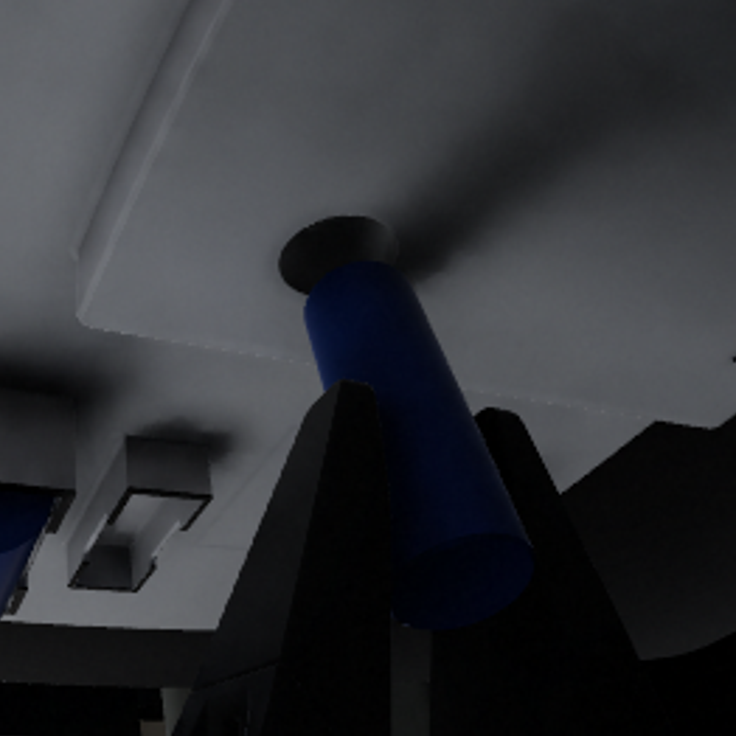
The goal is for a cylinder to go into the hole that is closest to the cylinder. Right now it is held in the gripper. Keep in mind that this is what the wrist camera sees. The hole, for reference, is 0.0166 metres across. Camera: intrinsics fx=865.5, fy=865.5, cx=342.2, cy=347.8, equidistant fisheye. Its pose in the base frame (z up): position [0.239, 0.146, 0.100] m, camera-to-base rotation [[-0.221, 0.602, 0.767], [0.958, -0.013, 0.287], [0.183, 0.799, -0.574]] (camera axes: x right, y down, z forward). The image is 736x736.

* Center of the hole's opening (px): [339, 258]
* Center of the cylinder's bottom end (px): [359, 306]
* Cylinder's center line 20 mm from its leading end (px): [393, 399]
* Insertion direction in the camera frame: [-0.18, -0.80, 0.57]
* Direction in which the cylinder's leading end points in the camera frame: [-0.20, -0.61, 0.77]
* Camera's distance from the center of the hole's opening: 12.2 cm
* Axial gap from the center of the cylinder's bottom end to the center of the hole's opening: 4.8 mm
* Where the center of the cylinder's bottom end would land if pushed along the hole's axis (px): [352, 281]
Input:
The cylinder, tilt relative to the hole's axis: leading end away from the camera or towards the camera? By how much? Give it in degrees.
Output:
15 degrees away
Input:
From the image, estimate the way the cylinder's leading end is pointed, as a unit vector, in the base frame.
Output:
[0.27, 0.04, -0.96]
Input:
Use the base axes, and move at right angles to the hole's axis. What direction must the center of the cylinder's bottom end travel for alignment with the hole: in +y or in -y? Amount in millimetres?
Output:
3.2 mm -y
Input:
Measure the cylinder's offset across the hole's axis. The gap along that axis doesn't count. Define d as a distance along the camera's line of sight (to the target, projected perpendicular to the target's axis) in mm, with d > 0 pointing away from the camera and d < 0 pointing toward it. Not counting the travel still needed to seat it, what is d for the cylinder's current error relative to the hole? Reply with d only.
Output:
5.7
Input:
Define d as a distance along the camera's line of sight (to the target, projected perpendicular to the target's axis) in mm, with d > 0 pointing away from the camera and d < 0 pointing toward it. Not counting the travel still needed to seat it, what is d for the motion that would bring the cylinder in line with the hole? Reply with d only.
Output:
-5.7
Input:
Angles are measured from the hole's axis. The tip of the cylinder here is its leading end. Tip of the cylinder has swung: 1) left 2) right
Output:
1
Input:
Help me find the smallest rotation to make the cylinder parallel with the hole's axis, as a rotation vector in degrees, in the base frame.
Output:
[-2, 15, 0]
